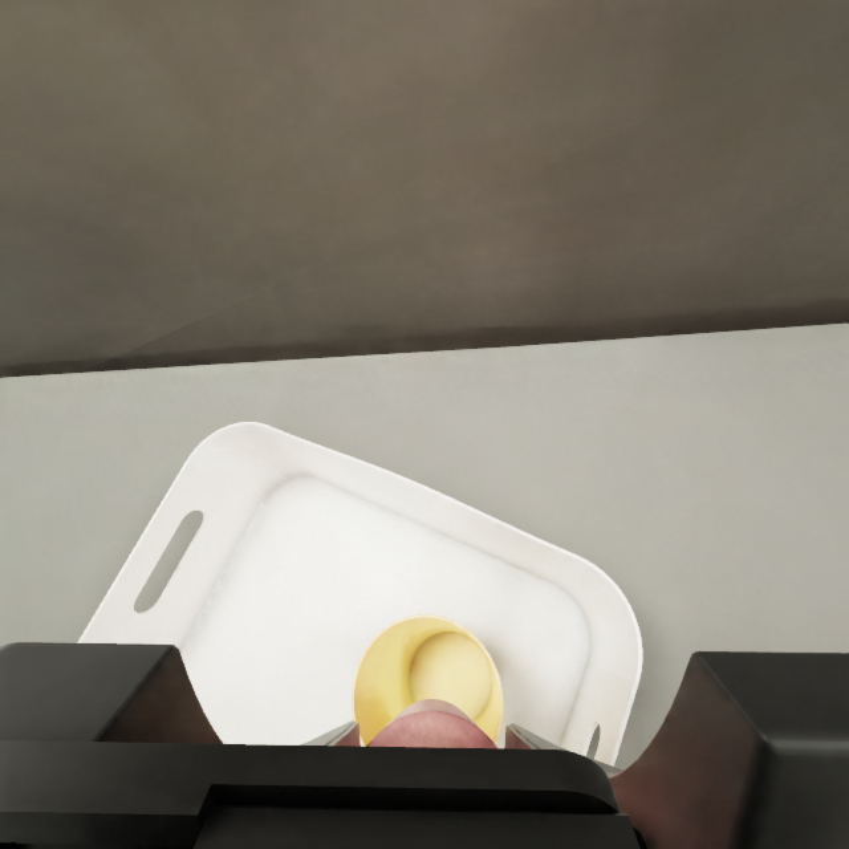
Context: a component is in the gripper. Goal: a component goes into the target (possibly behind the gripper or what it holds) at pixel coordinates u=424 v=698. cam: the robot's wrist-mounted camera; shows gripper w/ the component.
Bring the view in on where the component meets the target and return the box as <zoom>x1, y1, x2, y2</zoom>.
<zoom>310, 479, 680, 849</zoom>
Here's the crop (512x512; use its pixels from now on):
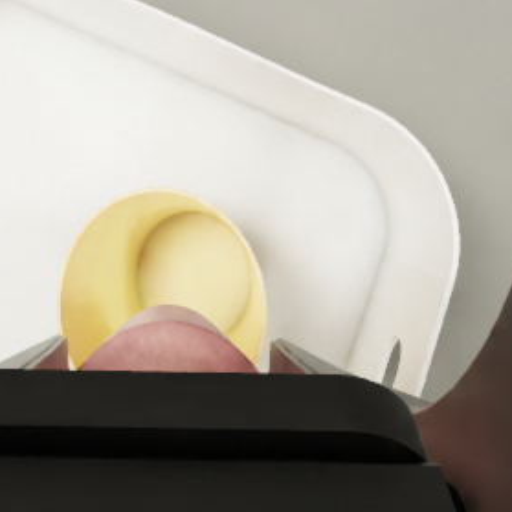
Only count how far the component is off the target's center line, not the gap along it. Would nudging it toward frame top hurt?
No
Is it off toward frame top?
No
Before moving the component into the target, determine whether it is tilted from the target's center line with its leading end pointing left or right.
Left
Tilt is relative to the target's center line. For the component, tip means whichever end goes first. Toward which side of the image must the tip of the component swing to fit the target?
Right
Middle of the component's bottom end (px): (168, 384)
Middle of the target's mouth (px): (158, 303)
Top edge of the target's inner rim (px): (157, 191)
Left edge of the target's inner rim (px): (60, 299)
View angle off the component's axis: 7°
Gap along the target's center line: 18.5 mm
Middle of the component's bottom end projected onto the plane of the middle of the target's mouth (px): (179, 369)
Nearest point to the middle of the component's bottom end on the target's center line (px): (145, 313)
